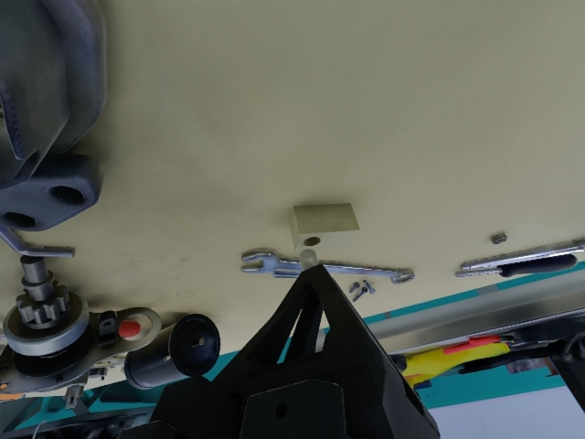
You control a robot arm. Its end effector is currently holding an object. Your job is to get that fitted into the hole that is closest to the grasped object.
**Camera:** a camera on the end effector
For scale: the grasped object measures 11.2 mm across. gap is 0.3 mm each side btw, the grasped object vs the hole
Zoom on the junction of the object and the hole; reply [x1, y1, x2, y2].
[250, 200, 350, 300]
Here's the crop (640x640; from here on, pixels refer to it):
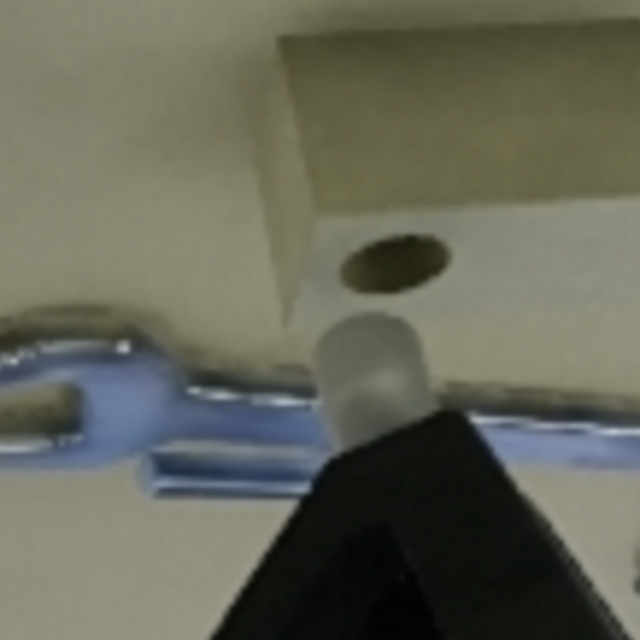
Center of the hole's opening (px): (394, 266)
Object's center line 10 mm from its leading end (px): (382, 423)
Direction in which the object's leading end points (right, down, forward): [-0.10, -0.56, 0.82]
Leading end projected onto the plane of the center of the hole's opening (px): (350, 275)
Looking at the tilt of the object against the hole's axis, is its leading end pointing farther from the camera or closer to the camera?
Farther
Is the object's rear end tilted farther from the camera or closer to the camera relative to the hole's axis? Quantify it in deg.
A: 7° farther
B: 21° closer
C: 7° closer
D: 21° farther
B
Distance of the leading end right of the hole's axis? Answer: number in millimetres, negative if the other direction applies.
-4.7
